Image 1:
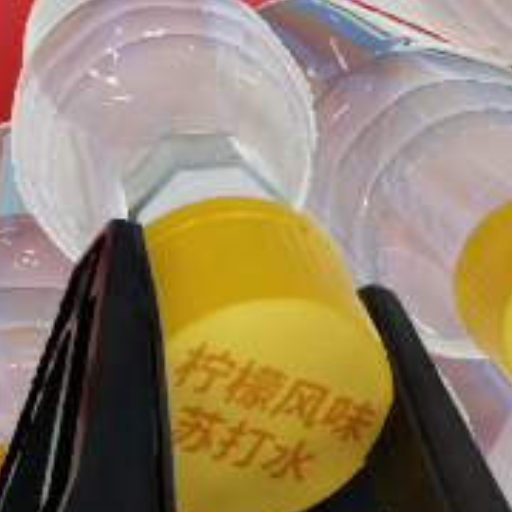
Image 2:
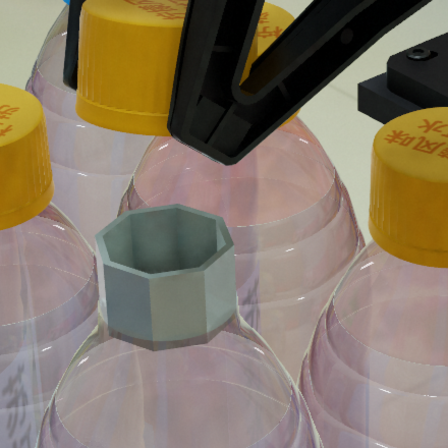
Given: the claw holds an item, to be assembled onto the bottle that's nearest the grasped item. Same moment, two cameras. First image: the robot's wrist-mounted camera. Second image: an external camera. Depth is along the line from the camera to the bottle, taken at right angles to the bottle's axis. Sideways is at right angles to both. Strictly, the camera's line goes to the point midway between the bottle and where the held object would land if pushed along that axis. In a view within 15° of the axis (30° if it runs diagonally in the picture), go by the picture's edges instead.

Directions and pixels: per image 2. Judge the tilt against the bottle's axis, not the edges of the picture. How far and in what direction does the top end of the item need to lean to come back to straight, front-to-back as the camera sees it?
13° toward the camera

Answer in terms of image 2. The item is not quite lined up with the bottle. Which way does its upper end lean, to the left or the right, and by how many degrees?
To the right, 5°

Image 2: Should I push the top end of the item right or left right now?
Left

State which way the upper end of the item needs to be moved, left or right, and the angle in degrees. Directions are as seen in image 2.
Left, 5 degrees

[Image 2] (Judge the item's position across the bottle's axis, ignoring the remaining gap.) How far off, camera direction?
3 mm too close to the camera.

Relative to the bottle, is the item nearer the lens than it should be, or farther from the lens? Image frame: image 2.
Nearer

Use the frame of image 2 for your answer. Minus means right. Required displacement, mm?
2 mm
